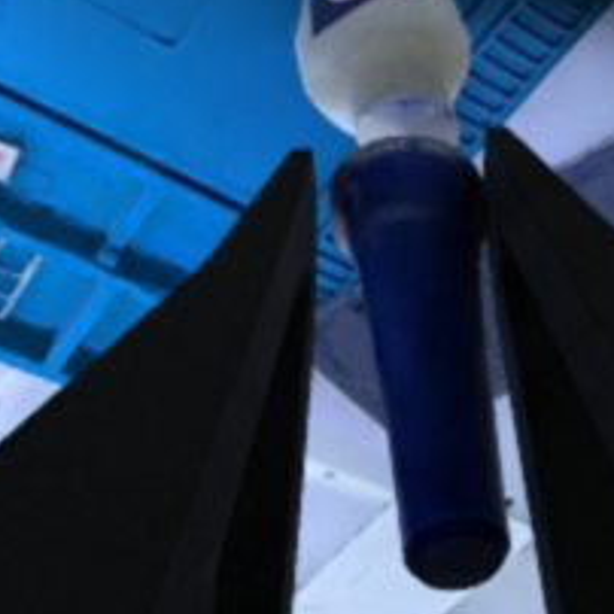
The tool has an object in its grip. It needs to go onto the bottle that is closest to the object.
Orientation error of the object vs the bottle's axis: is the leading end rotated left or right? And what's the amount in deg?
Left, 1°

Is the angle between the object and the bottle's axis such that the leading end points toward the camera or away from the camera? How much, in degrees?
0°

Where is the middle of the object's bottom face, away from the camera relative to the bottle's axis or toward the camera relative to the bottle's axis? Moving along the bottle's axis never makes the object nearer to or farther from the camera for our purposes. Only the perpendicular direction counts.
Toward

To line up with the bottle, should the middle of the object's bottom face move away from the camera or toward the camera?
Away

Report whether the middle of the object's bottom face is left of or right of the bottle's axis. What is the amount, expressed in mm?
Left, 1.6 mm
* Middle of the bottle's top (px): [407, 135]
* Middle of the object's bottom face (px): [405, 192]
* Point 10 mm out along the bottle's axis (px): [413, 173]
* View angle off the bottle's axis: 37°

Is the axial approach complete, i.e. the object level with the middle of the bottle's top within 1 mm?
No
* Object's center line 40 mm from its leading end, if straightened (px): [440, 469]
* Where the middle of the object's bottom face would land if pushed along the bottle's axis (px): [395, 114]
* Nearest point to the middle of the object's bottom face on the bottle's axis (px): [419, 215]
